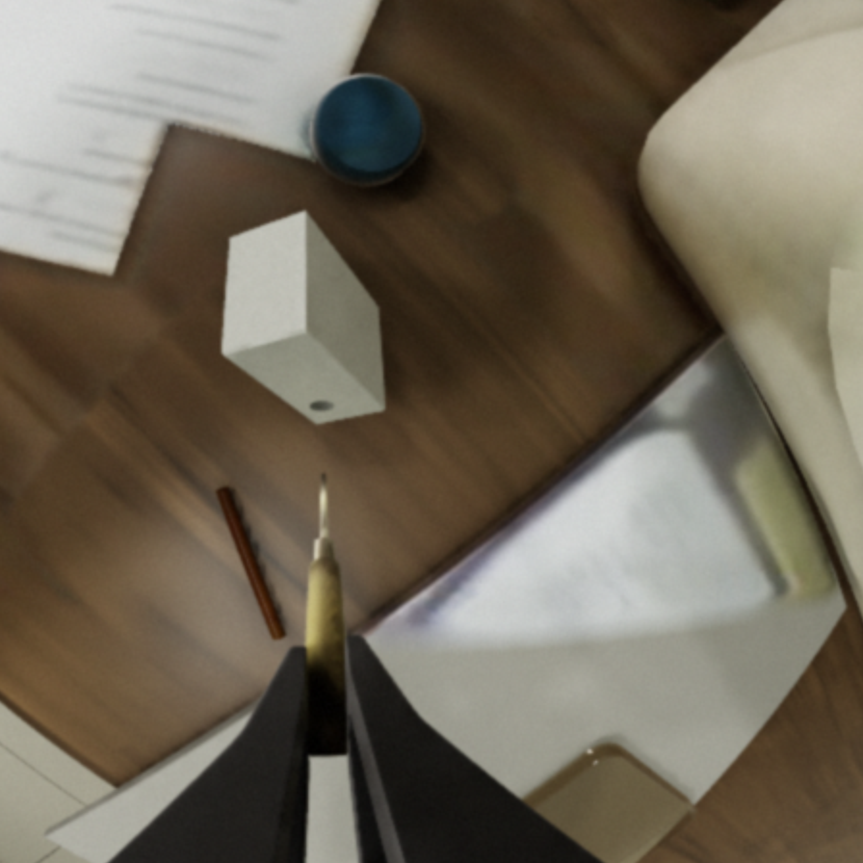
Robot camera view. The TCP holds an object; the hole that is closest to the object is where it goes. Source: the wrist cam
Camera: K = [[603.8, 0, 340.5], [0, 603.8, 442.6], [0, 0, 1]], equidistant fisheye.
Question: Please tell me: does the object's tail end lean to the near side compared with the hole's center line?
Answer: yes
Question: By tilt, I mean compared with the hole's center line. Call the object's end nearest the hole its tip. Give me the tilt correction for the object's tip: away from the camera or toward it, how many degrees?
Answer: Toward the camera, 11°
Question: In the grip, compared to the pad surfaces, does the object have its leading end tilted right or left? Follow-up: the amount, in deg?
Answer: 0 deg
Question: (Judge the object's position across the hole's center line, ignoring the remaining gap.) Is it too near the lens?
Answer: No
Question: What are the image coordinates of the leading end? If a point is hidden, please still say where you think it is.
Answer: (323, 472)
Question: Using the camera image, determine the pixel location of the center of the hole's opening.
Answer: (321, 406)
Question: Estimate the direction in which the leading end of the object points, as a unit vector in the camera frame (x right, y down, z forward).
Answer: [-0.03, -0.85, 0.52]
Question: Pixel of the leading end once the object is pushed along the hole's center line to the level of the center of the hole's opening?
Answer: (322, 418)
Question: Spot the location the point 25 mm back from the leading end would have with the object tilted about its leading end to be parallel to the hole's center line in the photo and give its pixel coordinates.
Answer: (326, 583)
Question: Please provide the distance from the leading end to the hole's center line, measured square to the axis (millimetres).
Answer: 6.9
